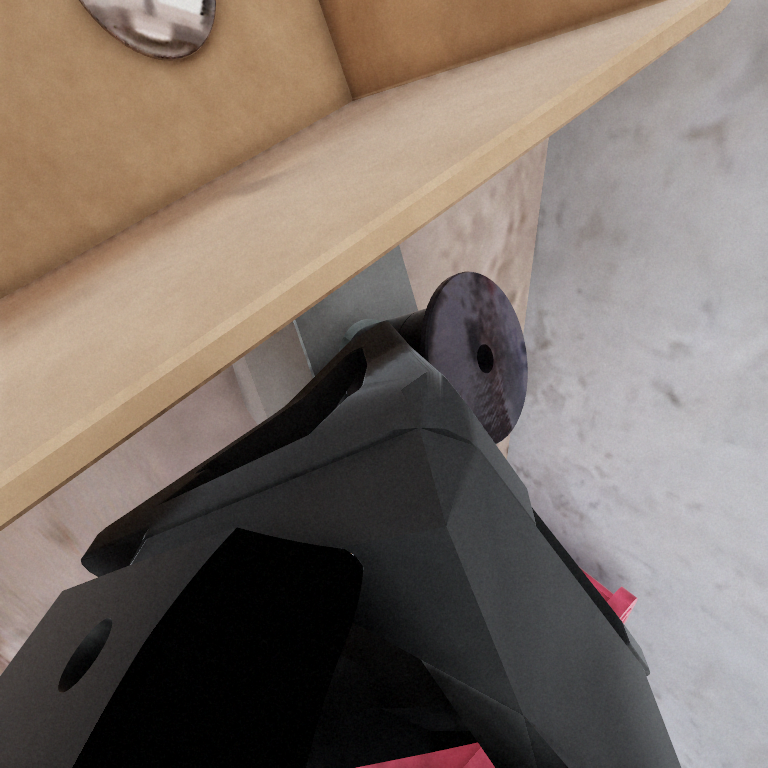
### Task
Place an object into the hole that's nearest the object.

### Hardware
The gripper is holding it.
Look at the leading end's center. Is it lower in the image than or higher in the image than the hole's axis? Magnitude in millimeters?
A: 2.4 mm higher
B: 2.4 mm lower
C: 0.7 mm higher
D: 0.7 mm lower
B

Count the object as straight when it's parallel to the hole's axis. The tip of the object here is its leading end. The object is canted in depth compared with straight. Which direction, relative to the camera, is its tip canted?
Away from the camera

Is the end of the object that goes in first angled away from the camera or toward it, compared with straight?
away

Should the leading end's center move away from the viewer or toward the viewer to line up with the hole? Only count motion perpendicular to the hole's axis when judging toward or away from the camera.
away

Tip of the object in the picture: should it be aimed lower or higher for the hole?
lower

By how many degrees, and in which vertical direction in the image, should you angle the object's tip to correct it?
2° down
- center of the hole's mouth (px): (377, 367)
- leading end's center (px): (380, 373)
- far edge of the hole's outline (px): (408, 361)
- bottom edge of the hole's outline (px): (386, 415)
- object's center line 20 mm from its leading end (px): (421, 367)
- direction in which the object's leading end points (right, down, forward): [-0.66, 0.07, 0.74]
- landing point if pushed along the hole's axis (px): (368, 375)
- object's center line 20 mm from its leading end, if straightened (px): (423, 365)
